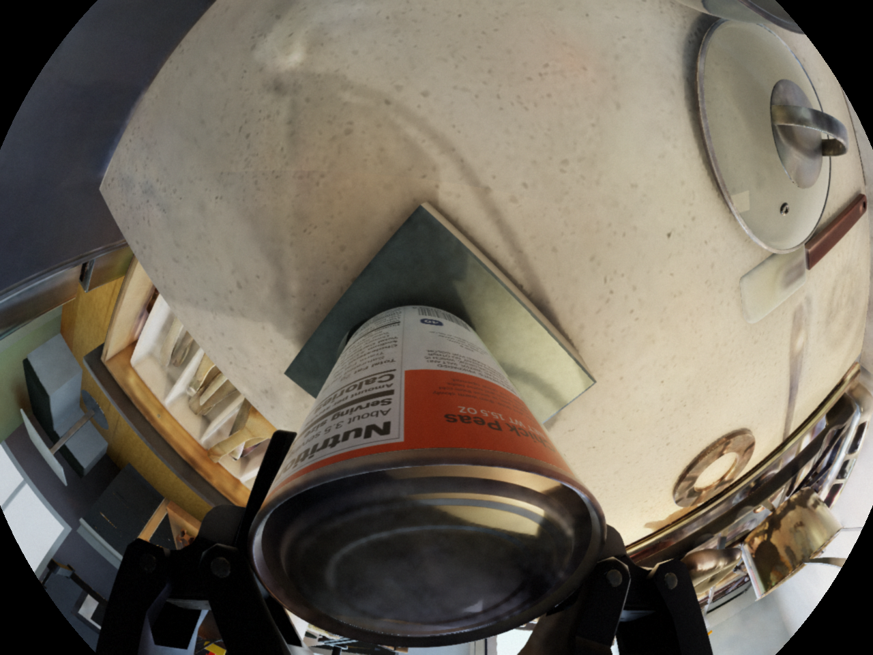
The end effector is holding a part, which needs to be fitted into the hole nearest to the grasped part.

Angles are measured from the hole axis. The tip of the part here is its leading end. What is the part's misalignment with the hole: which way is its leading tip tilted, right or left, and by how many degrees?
Left, 6 degrees
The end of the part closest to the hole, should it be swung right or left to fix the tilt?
It should be swung right.
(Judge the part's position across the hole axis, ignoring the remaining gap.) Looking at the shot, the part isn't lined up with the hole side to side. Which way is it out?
Right
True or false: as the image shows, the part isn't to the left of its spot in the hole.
True
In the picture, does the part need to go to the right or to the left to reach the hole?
It needs to go to the left.
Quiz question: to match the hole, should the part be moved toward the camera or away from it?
Away from it
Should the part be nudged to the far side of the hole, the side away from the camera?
Yes
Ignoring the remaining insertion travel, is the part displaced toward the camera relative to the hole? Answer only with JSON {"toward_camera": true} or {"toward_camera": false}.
{"toward_camera": true}
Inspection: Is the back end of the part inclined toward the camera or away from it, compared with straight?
The back end is inclined 12° toward the camera.
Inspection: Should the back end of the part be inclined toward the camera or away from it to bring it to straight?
The back end should be inclined 12° away from the camera.
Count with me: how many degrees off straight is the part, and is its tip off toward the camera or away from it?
12 degrees, away from the camera.
